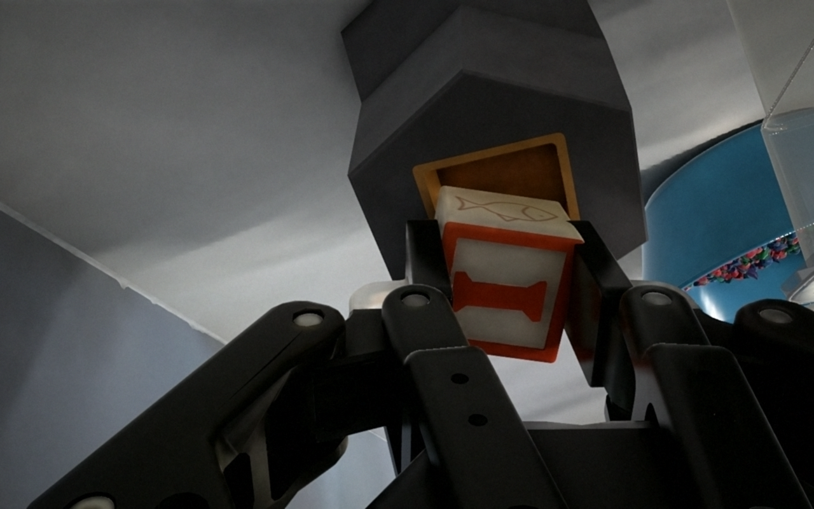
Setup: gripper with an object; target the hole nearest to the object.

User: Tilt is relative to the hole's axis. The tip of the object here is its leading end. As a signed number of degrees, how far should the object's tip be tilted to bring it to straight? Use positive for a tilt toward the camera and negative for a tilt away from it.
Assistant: +20°

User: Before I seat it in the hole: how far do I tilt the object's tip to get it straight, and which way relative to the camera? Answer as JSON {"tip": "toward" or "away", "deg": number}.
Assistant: {"tip": "toward", "deg": 20}

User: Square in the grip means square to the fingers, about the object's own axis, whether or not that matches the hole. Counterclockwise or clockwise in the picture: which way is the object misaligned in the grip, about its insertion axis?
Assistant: clockwise

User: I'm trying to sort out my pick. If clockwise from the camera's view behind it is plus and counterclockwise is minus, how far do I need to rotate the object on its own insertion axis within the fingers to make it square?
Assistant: -7°

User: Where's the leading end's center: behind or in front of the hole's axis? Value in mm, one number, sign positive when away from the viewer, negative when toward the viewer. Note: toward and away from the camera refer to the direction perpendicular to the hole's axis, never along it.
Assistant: 4.8

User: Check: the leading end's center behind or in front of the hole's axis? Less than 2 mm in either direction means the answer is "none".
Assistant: Behind

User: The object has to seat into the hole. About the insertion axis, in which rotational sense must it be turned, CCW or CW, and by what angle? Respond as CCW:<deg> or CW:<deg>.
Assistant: CCW:25

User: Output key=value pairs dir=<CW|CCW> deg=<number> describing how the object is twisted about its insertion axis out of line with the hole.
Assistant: dir=CW deg=25

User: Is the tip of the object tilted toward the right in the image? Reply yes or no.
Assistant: no

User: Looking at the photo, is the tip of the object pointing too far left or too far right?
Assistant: It's pointing too far left.

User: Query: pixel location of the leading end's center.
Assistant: (489, 248)

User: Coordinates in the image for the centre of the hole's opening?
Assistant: (501, 210)

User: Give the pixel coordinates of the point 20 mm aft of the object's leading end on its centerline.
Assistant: (497, 276)

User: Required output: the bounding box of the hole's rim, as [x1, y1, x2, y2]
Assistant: [421, 141, 576, 269]

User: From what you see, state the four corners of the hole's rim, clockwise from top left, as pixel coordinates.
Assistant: (421, 172), (555, 141), (576, 244), (455, 269)

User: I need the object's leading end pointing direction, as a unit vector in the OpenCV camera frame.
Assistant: [0.01, -0.33, 0.94]

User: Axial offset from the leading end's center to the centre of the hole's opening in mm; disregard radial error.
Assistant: 9.7 mm

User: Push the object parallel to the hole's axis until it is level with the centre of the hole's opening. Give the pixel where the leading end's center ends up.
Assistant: (487, 225)

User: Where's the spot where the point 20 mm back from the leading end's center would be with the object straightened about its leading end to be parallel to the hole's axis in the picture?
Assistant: (492, 303)

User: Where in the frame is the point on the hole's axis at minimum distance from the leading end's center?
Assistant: (503, 233)
